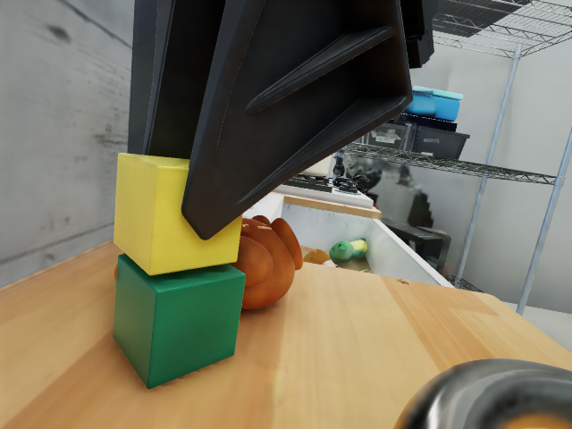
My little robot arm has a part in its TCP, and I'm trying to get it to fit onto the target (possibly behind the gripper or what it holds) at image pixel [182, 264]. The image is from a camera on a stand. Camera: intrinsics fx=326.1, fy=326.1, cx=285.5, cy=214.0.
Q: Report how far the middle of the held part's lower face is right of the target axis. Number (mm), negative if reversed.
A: -2.7
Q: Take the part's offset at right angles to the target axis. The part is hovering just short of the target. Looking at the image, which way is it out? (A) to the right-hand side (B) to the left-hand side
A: B
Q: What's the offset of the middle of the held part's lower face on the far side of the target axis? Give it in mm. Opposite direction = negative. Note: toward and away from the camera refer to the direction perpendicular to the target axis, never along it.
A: +2.9
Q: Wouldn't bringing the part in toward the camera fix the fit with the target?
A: Yes
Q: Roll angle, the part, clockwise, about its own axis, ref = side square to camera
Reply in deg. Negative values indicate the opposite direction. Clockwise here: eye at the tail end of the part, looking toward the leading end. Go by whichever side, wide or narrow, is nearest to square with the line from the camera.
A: -27
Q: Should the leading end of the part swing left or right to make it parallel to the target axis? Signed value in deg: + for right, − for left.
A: -1
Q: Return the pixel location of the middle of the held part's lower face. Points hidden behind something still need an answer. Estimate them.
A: [175, 252]
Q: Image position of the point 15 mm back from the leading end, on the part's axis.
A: [179, 207]
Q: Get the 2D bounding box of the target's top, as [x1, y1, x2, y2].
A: [116, 245, 247, 291]
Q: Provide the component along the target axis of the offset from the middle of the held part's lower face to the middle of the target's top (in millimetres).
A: 2.6
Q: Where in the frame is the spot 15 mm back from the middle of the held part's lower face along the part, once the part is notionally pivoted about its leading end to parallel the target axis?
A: [179, 207]
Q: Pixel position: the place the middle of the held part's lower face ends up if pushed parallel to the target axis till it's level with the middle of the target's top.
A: [174, 260]
